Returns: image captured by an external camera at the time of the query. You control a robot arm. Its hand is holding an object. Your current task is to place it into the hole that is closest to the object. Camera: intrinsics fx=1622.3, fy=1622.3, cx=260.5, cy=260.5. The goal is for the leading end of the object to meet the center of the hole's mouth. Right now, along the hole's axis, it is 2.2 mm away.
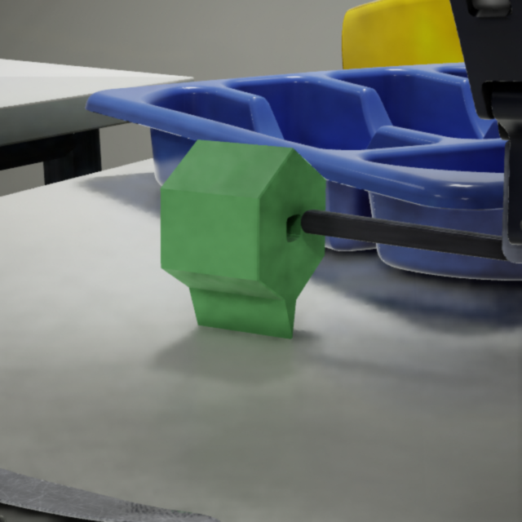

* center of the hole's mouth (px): (293, 228)
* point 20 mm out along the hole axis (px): (345, 234)
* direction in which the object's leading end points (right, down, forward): [-0.87, -0.15, 0.47]
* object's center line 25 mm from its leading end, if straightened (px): (369, 227)
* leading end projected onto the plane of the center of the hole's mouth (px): (299, 219)

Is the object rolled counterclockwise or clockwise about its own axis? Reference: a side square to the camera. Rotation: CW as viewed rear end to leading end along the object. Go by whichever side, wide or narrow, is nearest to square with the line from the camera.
counterclockwise

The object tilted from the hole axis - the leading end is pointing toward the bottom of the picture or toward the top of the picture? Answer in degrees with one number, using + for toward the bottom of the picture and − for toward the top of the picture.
-2

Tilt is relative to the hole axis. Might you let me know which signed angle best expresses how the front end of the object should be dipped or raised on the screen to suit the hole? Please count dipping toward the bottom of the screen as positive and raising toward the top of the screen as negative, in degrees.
+2°

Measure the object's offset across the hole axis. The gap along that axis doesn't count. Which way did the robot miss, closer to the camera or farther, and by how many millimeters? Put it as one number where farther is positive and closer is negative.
+3.8 mm

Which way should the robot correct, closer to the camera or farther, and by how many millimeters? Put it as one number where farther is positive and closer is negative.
-3.8 mm
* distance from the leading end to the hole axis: 4.9 mm
